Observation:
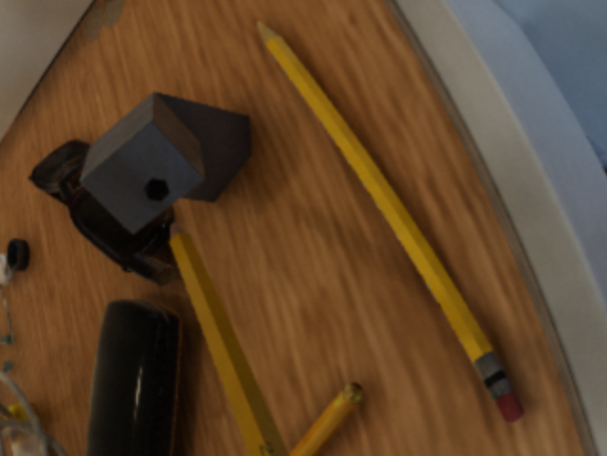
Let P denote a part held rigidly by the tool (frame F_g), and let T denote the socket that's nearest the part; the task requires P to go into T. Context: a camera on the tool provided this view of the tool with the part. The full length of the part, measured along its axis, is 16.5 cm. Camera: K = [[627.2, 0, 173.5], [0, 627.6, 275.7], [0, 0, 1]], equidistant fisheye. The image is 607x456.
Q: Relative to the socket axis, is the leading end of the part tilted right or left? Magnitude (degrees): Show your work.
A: Leading end at (173, 223)
50 mm back along its center line: (207, 304)
If it were straight, that would be at (175, 314)
The difference has a component of 31.0 px right
At about 4.01 px/mm, that's 31.0 / 4.01 = 7.7 mm
Its back end leans asin(7.7 / 50) = 9° that way, so its leading end points left
So: Left, 9°
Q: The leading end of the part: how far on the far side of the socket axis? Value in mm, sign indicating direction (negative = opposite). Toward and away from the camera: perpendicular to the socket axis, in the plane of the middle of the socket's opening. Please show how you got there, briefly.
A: Leading end at (173, 223), socket at (156, 190)
Gap along the axis ≈ 7.2 mm
Pushed straight in, it lands at (173, 213)
Its miss has a component of 23.5 px farther from the camera
Scale that way ≈ 2.78 px/mm
Offset = 23.5 / 2.78 = 8.5 mm
So: +8.5
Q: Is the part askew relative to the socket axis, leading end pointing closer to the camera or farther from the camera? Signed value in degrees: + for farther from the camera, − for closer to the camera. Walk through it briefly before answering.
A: Leading end at (173, 223)
50 mm back along its center line: (207, 304)
If it were straight, that would be at (175, 314)
The difference has a component of 7.7 px closer to the camera
At about 3.29 px/mm, that's 7.7 / 3.29 = 2.3 mm
Its back end leans asin(2.3 / 50) = 3° that way, so its leading end points farther from the camera
So: +3
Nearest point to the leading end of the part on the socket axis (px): (156, 199)
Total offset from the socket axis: 10.0 mm
